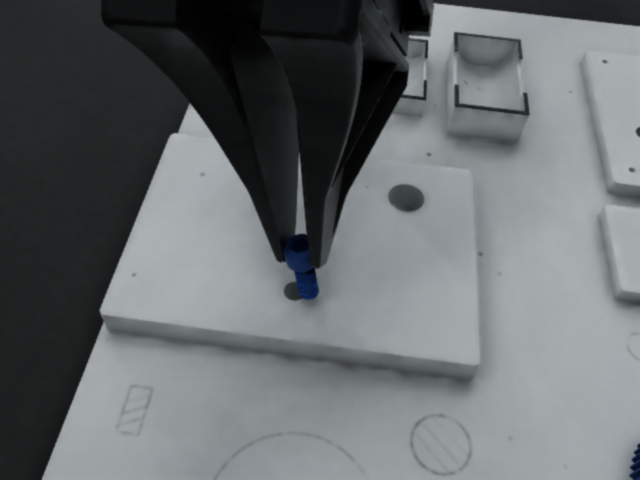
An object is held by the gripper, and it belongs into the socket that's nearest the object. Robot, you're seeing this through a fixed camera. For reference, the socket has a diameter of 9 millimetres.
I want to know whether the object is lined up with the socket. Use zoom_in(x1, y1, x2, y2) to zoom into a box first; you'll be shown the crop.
zoom_in(260, 230, 360, 330)
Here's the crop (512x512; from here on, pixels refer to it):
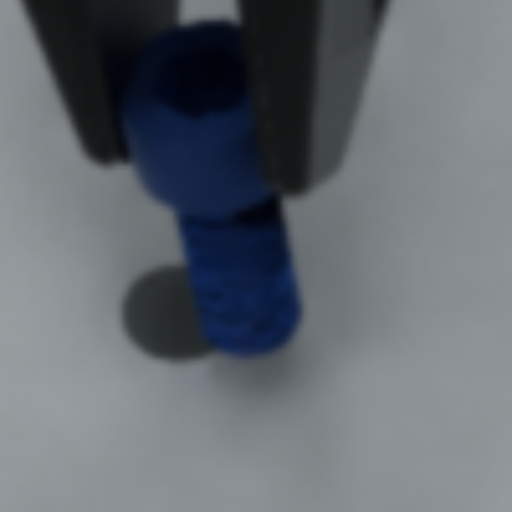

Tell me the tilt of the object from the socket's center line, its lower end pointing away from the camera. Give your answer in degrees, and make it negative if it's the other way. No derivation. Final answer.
-6

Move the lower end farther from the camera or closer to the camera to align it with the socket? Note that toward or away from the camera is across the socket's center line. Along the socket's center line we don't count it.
farther

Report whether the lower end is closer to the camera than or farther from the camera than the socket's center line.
closer

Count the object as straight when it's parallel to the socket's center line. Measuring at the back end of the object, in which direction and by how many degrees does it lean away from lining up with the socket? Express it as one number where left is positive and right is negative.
+9°

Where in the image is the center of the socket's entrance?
(178,312)

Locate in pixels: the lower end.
(251,320)

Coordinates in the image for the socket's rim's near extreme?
(176,360)

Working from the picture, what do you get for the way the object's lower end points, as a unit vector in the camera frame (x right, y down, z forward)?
[0.11, 0.68, 0.72]

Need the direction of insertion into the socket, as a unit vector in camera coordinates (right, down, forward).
[-0.05, 0.61, 0.79]

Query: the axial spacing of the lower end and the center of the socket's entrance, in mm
2.6

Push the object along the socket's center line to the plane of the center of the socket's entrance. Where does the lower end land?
(250,338)
